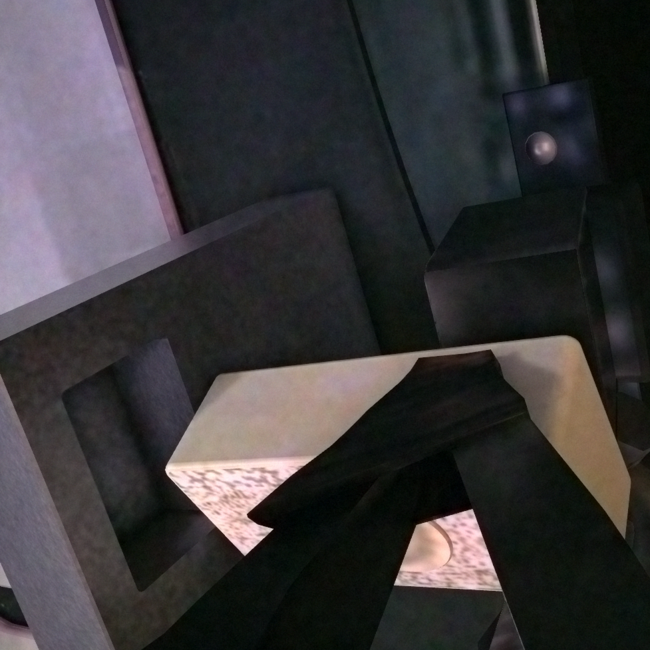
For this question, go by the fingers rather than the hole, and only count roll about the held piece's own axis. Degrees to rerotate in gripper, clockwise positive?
+8°
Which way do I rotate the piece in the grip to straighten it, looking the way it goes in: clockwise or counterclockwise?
clockwise
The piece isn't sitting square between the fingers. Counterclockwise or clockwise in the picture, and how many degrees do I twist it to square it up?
Clockwise, 8°
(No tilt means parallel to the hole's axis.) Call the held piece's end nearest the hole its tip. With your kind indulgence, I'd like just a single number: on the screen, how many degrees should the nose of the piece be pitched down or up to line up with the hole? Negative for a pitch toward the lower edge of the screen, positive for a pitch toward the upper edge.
+3°
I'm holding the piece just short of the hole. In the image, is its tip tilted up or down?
Down
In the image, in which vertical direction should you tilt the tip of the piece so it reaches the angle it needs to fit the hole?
Up
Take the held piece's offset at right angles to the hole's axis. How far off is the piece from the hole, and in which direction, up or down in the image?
3.0 mm down
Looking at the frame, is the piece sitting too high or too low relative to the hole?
Too low
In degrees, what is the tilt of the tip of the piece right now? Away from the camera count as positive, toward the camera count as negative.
-2°
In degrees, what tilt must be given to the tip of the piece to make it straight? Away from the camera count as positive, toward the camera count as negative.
+2°
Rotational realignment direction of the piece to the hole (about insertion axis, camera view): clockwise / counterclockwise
clockwise
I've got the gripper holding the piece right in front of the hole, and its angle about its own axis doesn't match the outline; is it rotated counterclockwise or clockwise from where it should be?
It's rotated 23° counterclockwise from where it should be.
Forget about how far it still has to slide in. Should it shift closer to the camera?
Yes
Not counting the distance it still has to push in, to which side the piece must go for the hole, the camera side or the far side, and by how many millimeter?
To the camera side, 10.9 mm.
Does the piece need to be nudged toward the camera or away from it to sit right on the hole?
Toward it
